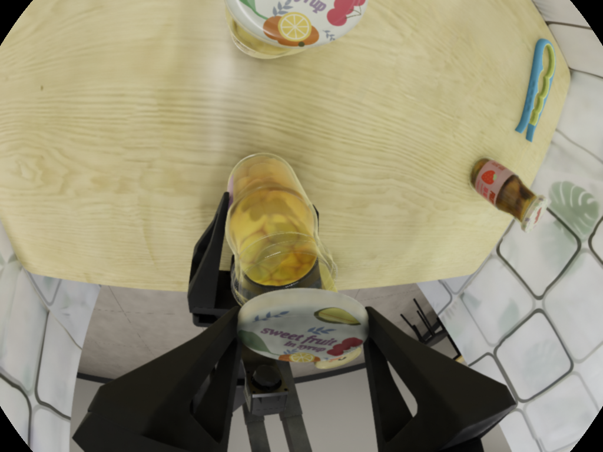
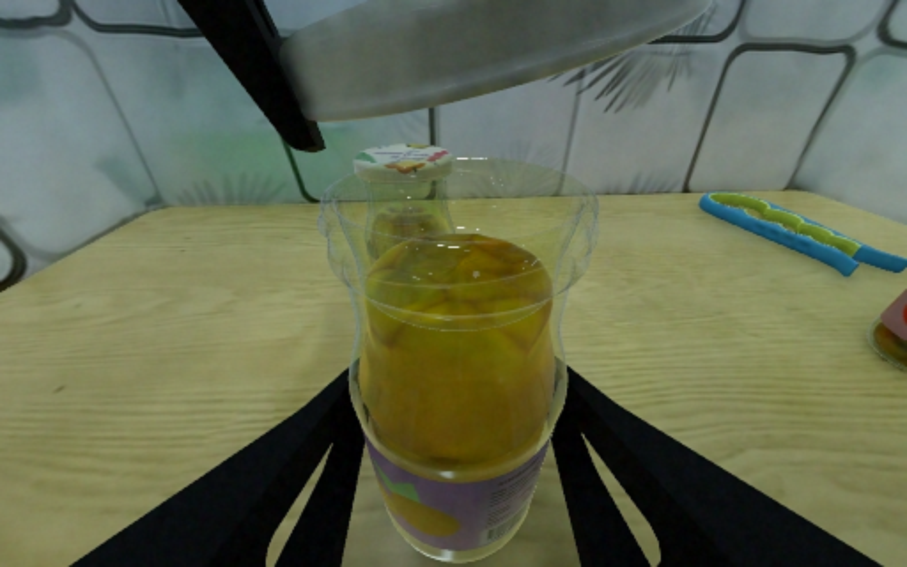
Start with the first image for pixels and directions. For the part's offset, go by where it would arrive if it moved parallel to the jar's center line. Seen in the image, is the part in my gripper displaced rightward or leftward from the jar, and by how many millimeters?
Rightward, 2.8 mm
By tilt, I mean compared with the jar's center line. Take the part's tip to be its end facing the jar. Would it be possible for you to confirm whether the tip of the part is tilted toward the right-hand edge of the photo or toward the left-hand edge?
It is tilted toward the right-hand edge.
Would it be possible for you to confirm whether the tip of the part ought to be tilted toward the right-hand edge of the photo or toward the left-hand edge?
It ought to be tilted toward the left-hand edge.
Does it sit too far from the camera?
Yes.
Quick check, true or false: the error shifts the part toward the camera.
False
